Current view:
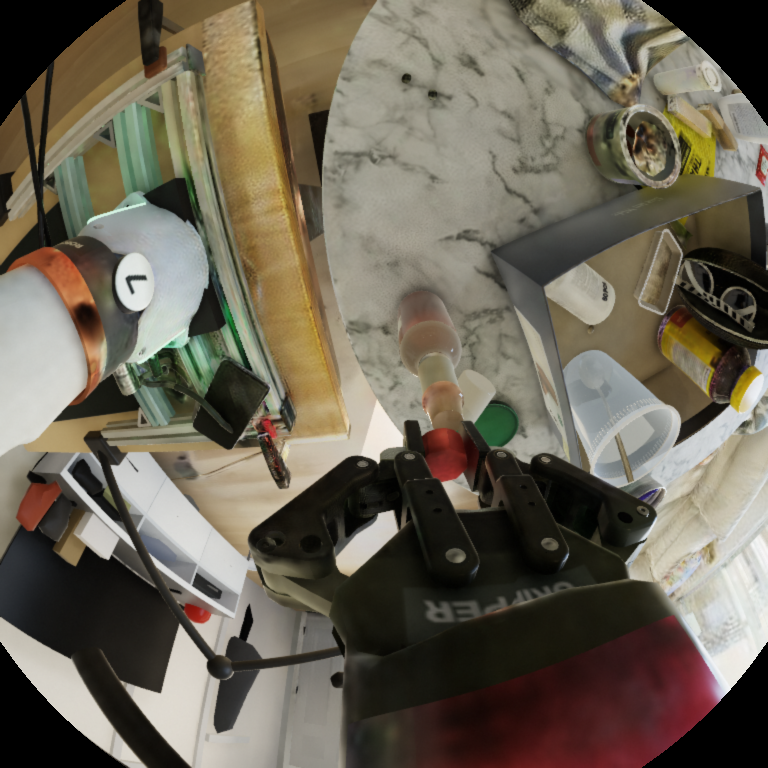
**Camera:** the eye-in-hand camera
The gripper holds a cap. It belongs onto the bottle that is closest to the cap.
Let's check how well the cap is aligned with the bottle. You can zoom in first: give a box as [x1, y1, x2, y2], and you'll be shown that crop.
[390, 380, 500, 490]
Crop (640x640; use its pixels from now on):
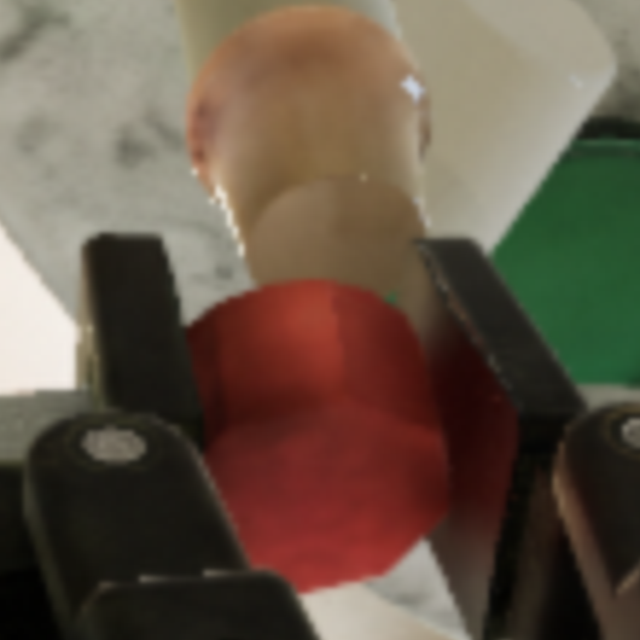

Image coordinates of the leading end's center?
(290, 383)

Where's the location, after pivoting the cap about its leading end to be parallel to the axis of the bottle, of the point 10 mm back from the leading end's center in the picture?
(303, 466)

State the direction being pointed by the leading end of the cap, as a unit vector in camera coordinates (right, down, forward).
[0.01, -0.55, 0.84]

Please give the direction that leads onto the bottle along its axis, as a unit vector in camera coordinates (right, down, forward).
[0.02, -0.55, 0.83]

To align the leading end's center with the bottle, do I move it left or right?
right

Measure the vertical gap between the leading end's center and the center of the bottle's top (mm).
20.5 mm

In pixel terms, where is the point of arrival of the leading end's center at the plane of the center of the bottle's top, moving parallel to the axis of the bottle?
(265, 235)

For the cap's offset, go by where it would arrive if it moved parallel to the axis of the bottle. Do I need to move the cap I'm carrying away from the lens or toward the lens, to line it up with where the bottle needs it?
I need to move it away from the lens.

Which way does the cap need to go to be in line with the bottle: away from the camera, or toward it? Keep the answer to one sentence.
It needs to go away from the camera.

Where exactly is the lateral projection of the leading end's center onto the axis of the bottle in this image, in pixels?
(368, 395)

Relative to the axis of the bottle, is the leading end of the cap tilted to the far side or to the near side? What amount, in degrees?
0°

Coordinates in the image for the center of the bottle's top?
(336, 247)

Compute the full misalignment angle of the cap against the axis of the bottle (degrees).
1°

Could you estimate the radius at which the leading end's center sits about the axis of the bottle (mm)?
7.4 mm
